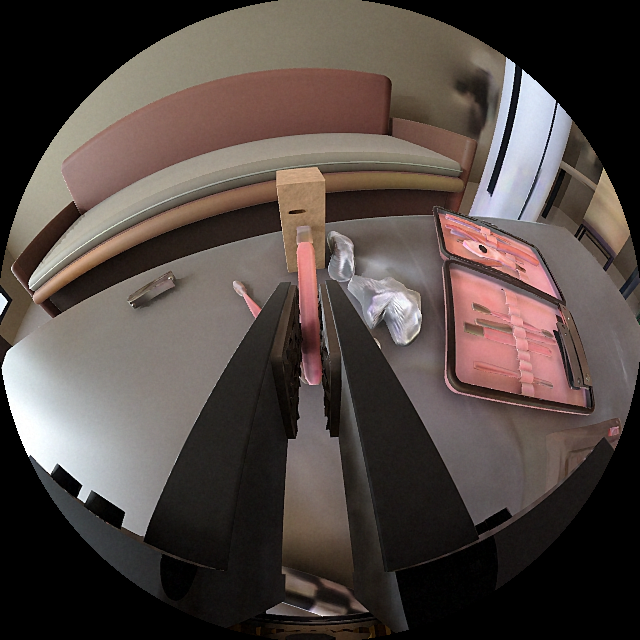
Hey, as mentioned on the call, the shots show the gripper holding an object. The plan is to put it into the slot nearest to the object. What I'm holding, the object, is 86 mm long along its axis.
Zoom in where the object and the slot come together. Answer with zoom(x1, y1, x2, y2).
zoom(250, 190, 350, 290)
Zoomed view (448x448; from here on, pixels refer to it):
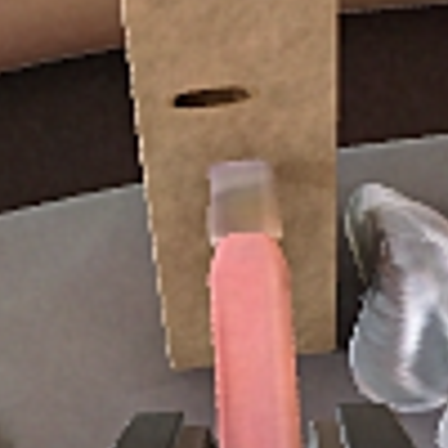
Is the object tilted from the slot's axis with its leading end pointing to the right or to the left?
right
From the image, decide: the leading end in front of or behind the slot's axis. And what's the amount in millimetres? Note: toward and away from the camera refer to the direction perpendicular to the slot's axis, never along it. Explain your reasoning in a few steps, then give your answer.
Leading end at (242,165), slot at (211,97)
Gap along the axis ≈ 2.6 mm
Pushed straight in, it lands at (240,155)
Its miss has a component of 62.6 px away from the viewer
Scale that way ≈ 6.77 px/mm
Offset = 62.6 / 6.77 = 9.2 mm
Final answer: behind, 9.2 mm
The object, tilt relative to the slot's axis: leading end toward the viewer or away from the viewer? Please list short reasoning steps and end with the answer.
Leading end at (242,165)
30 mm back along its center line: (252,337)
If it were straight, that would be at (273,304)
The difference has a component of 31.1 px away from the viewer
At about 7.23 px/mm, that's 31.1 / 7.23 = 4.3 mm
Its back end leans asin(4.3 / 30) = 8° that way, so its leading end points toward the viewer
Final answer: toward
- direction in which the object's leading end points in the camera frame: [-0.08, -0.89, 0.45]
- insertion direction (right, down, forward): [-0.16, -0.80, 0.58]
